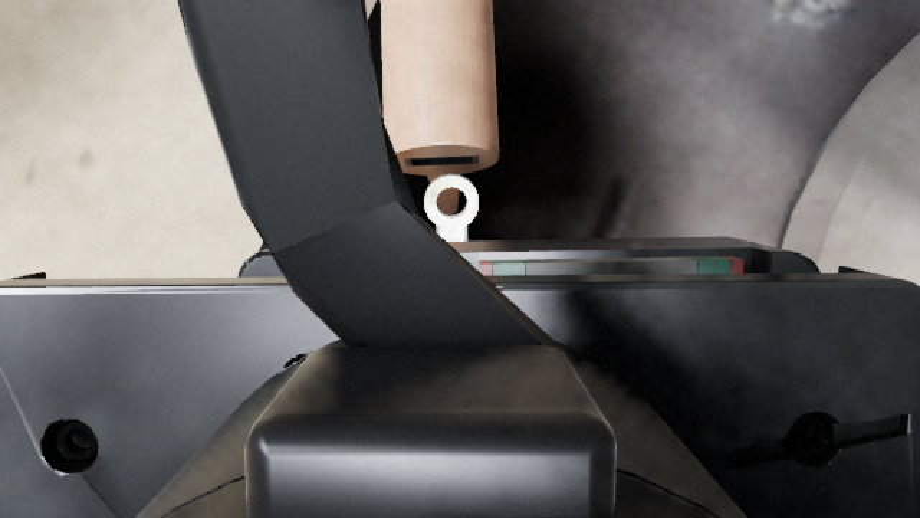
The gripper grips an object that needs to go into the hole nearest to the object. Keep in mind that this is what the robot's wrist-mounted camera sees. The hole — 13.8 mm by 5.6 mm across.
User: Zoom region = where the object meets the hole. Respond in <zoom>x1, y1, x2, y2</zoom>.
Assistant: <zoom>370, 130, 520, 280</zoom>
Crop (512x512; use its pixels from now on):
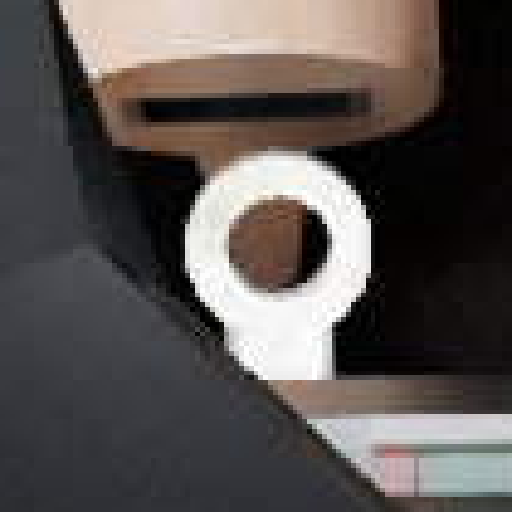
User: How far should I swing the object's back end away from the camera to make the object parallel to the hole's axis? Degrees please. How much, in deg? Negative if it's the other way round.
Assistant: -21
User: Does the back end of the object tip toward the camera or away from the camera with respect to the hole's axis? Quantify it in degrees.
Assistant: away, 21°
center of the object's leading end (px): (276, 152)
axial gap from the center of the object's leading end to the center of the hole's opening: 1.7 mm
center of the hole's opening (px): (246, 107)
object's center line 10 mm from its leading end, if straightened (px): (282, 299)
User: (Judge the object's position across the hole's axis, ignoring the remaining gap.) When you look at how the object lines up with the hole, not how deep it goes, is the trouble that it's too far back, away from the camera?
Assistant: Yes
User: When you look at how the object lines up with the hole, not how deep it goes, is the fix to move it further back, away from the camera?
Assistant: No
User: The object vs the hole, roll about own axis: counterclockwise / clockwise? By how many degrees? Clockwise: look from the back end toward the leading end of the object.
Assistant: clockwise, 2°
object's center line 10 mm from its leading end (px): (279, 299)
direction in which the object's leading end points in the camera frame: [-0.02, -0.97, -0.24]
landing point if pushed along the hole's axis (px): (275, 127)
